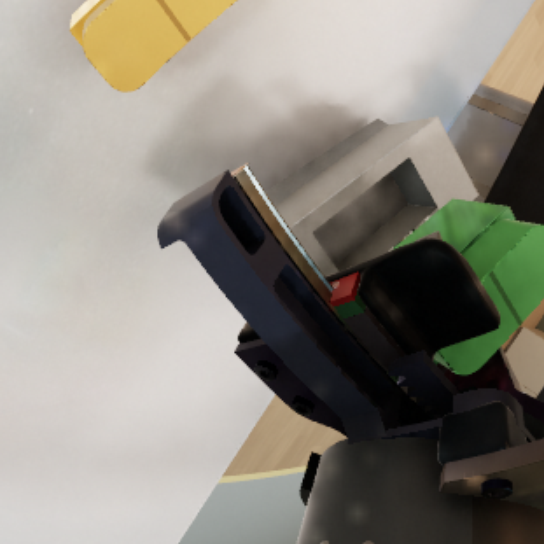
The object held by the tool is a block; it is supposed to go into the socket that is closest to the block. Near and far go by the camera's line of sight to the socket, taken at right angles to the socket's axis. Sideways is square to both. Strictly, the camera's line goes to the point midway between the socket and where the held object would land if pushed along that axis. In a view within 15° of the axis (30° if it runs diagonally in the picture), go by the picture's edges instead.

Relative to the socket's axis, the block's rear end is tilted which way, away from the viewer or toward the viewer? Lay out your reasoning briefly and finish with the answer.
If it were straight, the block would be seen about 36° from end-on
It's seen about 34° from end-on
Its rear end leans 36 - 34 = 2° toward the viewer, so its leading end points away from the viewer
Answer: Toward

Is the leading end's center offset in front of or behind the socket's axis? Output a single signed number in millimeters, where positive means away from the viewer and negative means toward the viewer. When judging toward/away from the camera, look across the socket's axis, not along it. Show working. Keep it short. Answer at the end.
Leading end at (420, 265), socket at (379, 219)
Gap along the axis ≈ 25.9 mm
Pushed straight in, it lands at (391, 256)
Its miss has a component of 19.9 px away from the viewer
Scale that way ≈ 1.76 px/mm
Offset = 19.9 / 1.76 = 11.3 mm
Answer: +11.3

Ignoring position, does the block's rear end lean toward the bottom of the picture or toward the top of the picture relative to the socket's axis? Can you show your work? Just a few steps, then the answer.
Leading end at (420, 265)
50 mm back along its center line: (493, 294)
If it were straight, that would be at (500, 288)
The difference has a component of 7.8 px toward the bottom of the picture
At about 2.76 px/mm, that's 7.8 / 2.76 = 2.8 mm
Its rear end leans asin(2.8 / 50) = 3° that way, so its leading end points toward the top of the picture
Answer: Down

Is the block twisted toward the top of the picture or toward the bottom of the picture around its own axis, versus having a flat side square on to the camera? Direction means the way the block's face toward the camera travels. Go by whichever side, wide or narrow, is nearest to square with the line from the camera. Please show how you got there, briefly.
Across its leading end, its midline runs from (368, 310) to (467, 223)
Square to the camera, that would run from (393, 327) to (447, 203)
So it's rolled about 29° toward the top of the picture
Answer: Up

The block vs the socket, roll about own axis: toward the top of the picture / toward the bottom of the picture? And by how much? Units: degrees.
0°

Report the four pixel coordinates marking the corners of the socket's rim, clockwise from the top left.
(311, 232), (409, 156), (438, 207), (349, 285)

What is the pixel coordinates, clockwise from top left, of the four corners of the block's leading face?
(348, 284), (453, 197), (481, 247), (387, 334)

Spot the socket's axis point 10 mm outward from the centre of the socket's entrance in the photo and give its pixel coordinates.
(390, 221)
